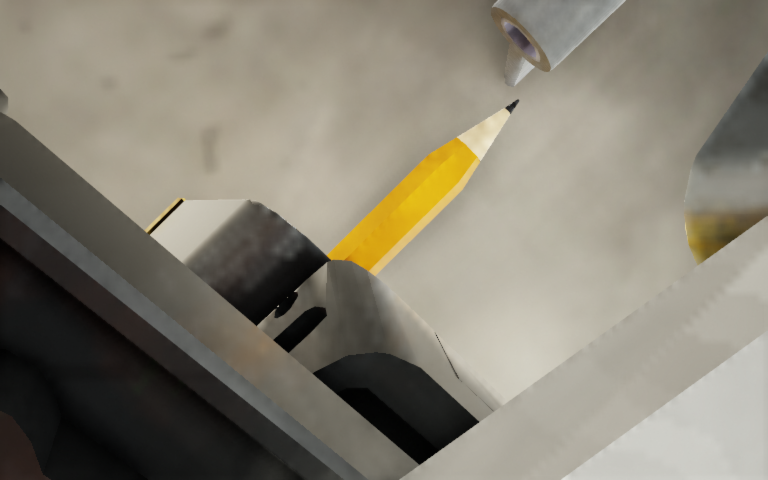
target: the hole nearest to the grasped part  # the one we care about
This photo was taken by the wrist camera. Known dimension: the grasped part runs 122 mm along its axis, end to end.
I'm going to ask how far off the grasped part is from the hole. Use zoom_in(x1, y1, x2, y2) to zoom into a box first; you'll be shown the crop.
zoom_in(370, 10, 630, 270)
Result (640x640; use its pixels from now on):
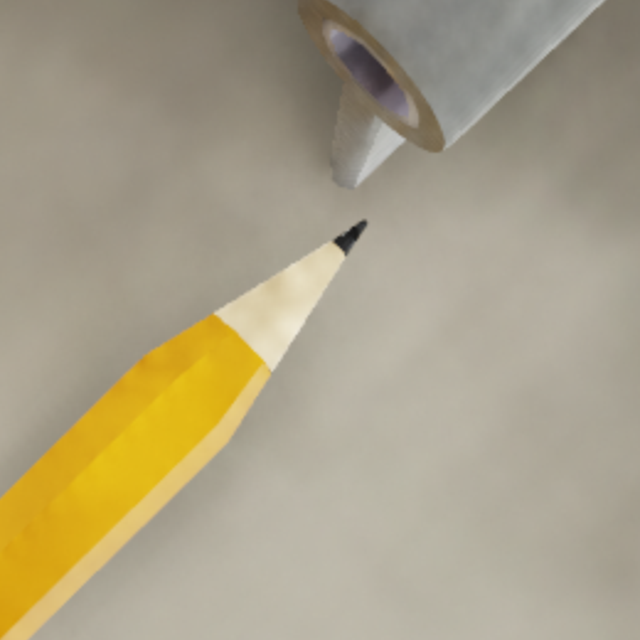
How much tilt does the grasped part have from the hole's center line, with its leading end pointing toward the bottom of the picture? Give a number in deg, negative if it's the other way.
-1
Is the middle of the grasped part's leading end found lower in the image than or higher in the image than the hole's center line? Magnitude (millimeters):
lower, 6 mm
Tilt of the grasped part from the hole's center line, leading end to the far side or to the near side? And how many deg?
near side, 1 degree
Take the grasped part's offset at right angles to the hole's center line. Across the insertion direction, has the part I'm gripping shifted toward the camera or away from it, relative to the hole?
It has shifted away from the camera.
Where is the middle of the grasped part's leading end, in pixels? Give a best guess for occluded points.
(366, 221)
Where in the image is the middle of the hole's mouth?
(370, 73)
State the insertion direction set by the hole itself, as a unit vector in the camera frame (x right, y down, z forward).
[0.73, -0.69, -0.02]
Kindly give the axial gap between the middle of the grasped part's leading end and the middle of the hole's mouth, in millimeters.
5 mm
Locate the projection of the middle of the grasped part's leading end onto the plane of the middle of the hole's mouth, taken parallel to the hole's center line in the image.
(421, 169)
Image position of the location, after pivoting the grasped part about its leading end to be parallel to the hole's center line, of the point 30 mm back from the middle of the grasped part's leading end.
(22, 545)
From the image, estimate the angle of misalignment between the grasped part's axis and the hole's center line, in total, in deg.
2 degrees
